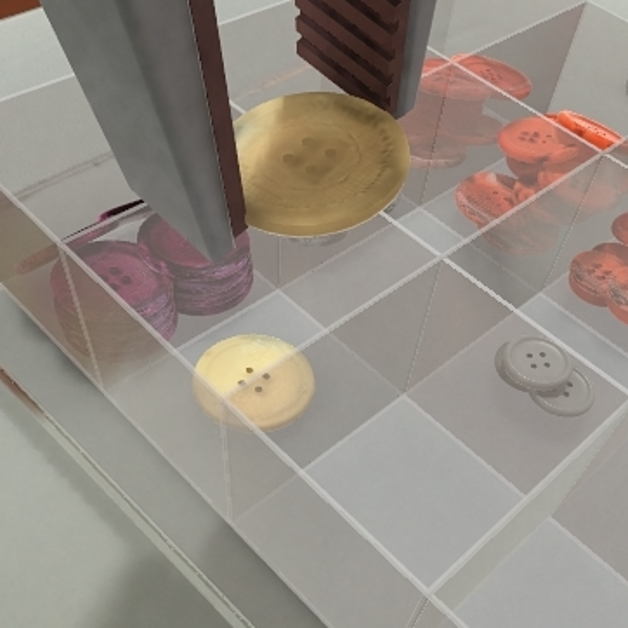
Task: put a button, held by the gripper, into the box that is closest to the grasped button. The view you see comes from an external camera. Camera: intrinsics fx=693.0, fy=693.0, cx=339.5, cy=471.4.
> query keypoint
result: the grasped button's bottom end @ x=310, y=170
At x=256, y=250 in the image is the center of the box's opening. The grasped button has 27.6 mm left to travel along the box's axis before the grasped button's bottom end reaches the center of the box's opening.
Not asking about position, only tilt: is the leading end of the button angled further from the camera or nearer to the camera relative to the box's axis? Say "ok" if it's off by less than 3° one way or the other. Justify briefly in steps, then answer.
If it were straight, the button would be seen about 56° from end-on
It's seen about 52° from end-on
Its top leans 56 - 52 = 4° nearer to the camera, so its leading end points further from the camera
Answer: further

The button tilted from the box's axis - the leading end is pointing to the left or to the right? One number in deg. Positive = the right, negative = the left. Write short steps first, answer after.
Leading end at x=310, y=170
10 mm back along its center line: x=303, y=109
If it were straight, that would be at x=315, y=106
The difference has a component of 11.6 px to the left
At about 7.19 px/mm, that's 11.6 / 7.19 = 1.6 mm
Its top leans asin(1.6 / 10) = 9° that way, so its leading end points to the right
Answer: 9

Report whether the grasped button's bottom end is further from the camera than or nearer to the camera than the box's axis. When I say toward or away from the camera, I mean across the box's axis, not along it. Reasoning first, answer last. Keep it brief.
Leading end at x=310, y=170, box at x=256, y=250
Gap along the axis ≈ 27.6 mm
Pushed straight in, it lands at x=301, y=303
Its miss has a component of 51.0 px nearer to the camera
Scale that way ≈ 3.67 px/mm
Offset = 51.0 / 3.67 = 13.9 mm
Answer: nearer

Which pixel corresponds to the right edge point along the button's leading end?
x=408, y=163

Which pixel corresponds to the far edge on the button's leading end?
x=309, y=108

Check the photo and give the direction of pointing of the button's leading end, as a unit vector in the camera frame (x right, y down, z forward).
[0.06, 0.47, 0.88]

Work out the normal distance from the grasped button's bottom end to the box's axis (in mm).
16.5
